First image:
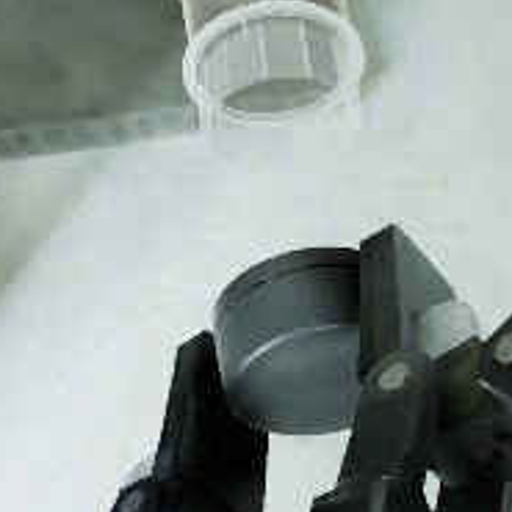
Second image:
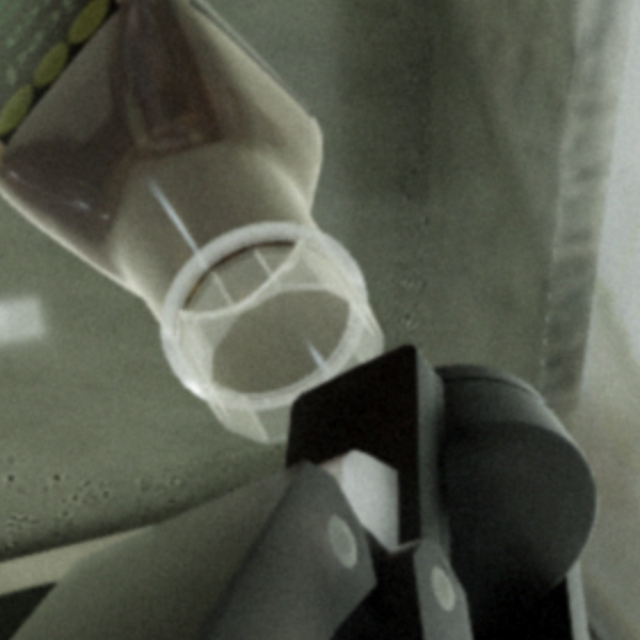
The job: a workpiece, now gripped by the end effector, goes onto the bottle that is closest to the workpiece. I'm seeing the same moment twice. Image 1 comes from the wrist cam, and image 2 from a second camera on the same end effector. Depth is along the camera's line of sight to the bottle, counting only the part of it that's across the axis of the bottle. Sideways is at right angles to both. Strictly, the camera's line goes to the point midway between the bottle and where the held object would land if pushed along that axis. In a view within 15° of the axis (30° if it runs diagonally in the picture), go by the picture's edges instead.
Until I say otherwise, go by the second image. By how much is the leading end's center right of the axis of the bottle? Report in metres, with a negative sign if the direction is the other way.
+0.010
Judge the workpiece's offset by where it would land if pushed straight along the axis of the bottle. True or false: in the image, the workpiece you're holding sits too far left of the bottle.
False
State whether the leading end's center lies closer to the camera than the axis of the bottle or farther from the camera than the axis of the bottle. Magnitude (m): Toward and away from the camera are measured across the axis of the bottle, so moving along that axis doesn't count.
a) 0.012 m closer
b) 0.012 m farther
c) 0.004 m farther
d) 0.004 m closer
c
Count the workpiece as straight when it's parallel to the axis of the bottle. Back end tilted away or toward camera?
toward
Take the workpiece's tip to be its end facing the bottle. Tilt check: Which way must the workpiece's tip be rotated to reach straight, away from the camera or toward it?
The tip must be rotated 6° toward the camera.
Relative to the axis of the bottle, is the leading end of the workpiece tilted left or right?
Right
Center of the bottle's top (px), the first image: (282, 127)
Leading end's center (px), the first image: (309, 309)
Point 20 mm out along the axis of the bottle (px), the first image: (293, 207)
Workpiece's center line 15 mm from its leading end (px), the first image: (323, 374)
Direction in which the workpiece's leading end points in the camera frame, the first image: [-0.17, -0.71, 0.69]
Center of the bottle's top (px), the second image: (296, 366)
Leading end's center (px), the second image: (438, 470)
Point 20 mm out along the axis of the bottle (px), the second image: (334, 429)
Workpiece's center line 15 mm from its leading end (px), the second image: (470, 527)
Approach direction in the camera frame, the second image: [-0.44, -0.56, 0.71]
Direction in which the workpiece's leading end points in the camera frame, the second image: [-0.34, -0.53, 0.78]
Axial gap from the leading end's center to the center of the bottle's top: 0.037 m
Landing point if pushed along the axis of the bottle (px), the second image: (355, 351)
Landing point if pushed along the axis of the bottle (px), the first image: (288, 159)
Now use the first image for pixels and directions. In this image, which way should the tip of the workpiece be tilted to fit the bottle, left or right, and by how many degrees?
Right, 4 degrees
